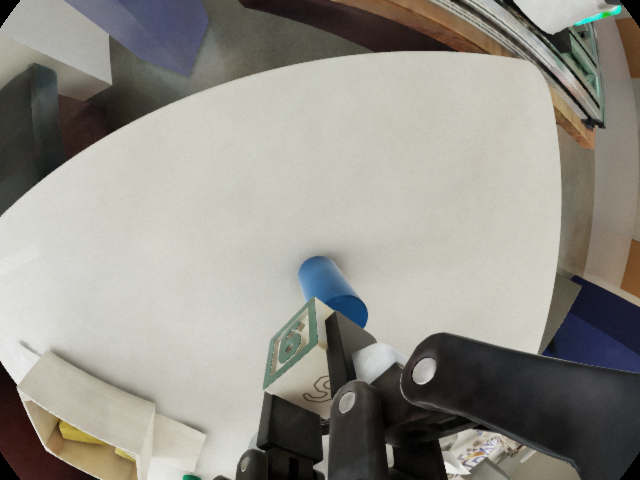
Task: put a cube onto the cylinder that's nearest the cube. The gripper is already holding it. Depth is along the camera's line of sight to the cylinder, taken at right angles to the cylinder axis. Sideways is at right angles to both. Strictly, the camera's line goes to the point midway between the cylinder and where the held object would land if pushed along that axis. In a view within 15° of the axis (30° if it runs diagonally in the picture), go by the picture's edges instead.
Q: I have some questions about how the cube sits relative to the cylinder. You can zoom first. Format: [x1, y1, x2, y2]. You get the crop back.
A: [200, 240, 420, 460]
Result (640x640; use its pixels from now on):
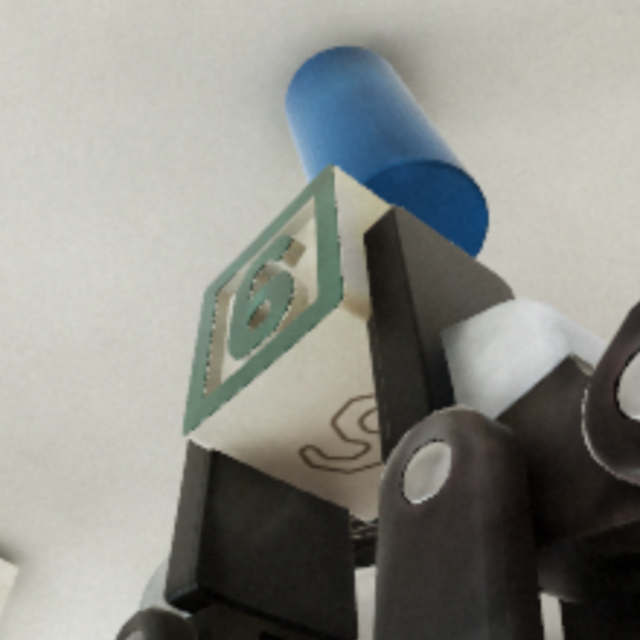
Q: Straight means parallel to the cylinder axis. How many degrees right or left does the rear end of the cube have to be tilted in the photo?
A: 8° right.
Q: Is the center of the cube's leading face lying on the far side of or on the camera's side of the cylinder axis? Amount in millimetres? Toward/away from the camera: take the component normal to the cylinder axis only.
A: 8.5 mm to the camera's side
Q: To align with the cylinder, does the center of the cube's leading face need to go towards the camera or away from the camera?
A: away
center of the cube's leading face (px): (343, 281)
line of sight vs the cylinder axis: 37°
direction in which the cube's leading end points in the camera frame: [-0.06, -0.29, 0.95]
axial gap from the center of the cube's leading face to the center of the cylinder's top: 14.7 mm
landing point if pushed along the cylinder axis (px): (324, 229)
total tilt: 9°
